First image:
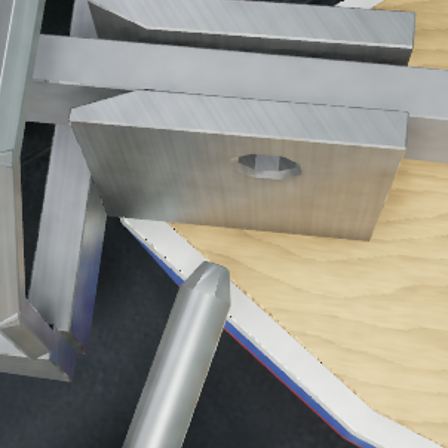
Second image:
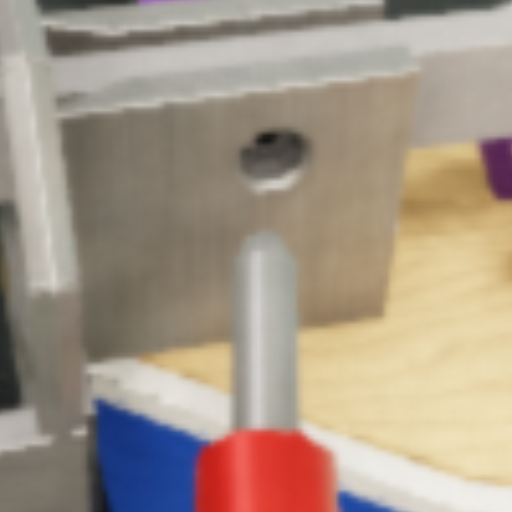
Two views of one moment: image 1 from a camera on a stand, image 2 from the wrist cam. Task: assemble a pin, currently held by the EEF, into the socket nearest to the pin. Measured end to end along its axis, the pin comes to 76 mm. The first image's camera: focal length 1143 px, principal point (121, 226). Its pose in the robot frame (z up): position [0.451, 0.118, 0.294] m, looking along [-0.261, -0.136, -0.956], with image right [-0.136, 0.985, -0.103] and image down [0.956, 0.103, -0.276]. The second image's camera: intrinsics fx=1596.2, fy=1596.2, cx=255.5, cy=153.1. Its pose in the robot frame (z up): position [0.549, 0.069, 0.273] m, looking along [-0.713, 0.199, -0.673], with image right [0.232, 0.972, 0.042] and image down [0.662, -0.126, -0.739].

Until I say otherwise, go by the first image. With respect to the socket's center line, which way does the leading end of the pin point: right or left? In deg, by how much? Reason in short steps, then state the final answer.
Leading end at (216, 265)
20 mm back along its center line: (172, 389)
If it were straight, that would be at (201, 395)
The difference has a component of 29.8 px left
At about 6.72 px/mm, that's 29.8 / 6.72 = 4.4 mm
Its tail end leans asin(4.4 / 20) = 13° that way, so its leading end points right
So: 13° right

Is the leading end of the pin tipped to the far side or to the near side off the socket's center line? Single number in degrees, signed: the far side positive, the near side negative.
-7

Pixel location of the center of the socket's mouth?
(266, 166)

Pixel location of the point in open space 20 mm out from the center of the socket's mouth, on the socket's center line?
(253, 289)

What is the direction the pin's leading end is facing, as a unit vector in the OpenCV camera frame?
[0.34, -0.93, 0.12]

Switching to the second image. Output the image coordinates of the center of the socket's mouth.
(274, 160)

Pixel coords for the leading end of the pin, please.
(264, 240)

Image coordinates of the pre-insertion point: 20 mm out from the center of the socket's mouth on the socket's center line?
(311, 262)

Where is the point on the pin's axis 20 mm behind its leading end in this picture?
(265, 369)

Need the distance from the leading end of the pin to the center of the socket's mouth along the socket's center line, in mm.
17.4

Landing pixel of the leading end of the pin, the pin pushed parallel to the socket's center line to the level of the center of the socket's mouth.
(234, 151)

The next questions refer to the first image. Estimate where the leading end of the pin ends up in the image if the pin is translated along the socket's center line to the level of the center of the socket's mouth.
(229, 157)
